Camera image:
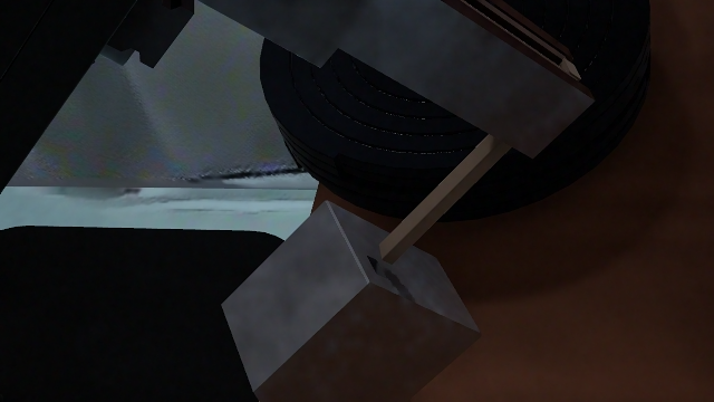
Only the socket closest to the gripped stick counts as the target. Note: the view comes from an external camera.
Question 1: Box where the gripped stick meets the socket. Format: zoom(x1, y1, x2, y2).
zoom(340, 160, 490, 310)
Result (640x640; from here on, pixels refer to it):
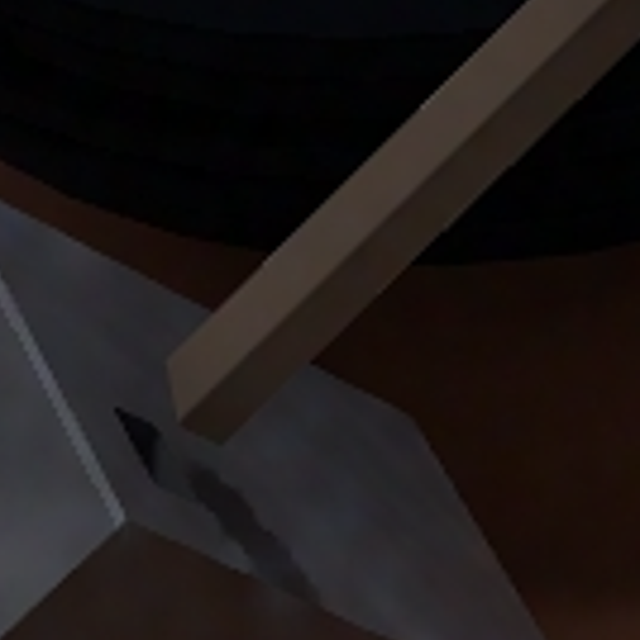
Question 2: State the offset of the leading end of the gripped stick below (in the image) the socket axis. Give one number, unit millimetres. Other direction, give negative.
-0.6
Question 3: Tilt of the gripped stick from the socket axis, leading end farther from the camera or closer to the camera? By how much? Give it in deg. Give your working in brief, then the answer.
If it were straight, the gripped stick would be seen about 72° from end-on
It's seen about 61° from end-on
Its tail end leans 72 - 61 = 11° closer to the camera, so its leading end points farther from the camera
Final answer: Farther, 11°
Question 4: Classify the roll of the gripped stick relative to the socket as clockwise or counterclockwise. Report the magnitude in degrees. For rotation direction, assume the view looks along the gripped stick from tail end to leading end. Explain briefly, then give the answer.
Across its leading end, its midline runs from x=171, y=391 to x=218, y=413
Matched to the socket, that would run from x=173, y=396 to x=216, y=408
So it's rolled about 13° clockwise
Final answer: Clockwise, 13°
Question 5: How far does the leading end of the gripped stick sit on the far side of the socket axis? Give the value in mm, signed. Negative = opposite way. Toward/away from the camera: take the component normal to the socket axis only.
3.6
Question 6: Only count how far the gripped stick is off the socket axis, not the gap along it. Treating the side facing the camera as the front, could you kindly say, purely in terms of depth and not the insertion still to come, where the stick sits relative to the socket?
Behind it
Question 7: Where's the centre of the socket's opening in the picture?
x=156, y=456
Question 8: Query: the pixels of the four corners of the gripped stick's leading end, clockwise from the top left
x=165, y=357, x=211, y=379, x=225, y=448, x=178, y=426
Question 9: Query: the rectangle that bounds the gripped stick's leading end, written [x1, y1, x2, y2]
[165, 357, 225, 448]
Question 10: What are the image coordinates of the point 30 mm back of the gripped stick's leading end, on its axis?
x=593, y=10
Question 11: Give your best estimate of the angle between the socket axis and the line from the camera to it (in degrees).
71°
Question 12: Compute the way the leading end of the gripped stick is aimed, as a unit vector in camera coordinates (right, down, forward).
[-0.60, 0.64, 0.47]
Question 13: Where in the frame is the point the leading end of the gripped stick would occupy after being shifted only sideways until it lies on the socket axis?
x=187, y=427
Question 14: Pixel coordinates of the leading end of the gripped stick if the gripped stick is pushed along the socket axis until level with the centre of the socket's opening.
x=164, y=431
